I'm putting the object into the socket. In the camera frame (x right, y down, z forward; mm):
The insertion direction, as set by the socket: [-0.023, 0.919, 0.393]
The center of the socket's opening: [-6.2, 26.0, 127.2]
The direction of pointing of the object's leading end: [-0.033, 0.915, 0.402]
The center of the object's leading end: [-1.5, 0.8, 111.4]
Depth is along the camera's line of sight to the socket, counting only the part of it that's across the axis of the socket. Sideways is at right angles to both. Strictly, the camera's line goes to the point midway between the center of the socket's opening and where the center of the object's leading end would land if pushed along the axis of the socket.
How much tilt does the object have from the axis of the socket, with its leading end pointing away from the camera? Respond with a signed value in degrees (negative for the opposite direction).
1

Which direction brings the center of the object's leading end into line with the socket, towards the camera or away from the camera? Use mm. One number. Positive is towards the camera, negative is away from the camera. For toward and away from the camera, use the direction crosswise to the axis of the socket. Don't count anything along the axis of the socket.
-4.8

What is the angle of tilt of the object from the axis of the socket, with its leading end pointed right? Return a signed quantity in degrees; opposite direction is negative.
-1

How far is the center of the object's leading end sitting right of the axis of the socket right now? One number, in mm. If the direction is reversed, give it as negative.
3.9
